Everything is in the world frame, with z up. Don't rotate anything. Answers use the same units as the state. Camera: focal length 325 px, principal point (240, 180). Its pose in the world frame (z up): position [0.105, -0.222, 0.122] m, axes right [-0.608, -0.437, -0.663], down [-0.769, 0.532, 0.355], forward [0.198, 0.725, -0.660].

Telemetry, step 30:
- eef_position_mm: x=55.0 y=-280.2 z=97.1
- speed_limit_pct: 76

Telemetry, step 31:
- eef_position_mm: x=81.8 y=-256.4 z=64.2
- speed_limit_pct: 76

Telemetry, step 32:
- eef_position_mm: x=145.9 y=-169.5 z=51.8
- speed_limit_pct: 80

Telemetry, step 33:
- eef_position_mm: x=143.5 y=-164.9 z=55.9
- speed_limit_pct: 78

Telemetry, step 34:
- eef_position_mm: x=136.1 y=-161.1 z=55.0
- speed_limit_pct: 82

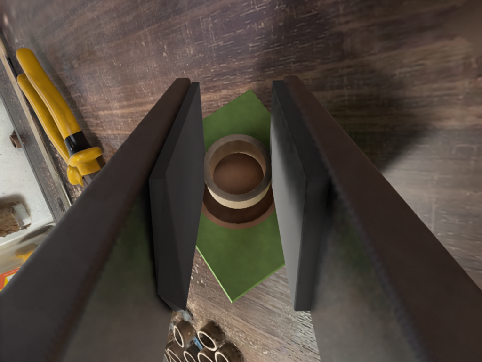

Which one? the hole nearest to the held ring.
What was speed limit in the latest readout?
82%
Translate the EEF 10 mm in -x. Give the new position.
x=126.1 y=-161.1 z=55.0
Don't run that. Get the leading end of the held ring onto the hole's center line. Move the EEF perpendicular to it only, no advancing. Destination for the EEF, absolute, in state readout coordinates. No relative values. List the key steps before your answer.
Now at x=136.1 y=-161.1 z=55.0
Move by x=-1.0 y=0.7 z=1.1
x: 136.1 - 1.0 = 135.1
y: -161.1 + 0.7 = -160.4
z: 55.0 + 1.1 = 56.1
Answer: x=135.1 y=-160.4 z=56.1
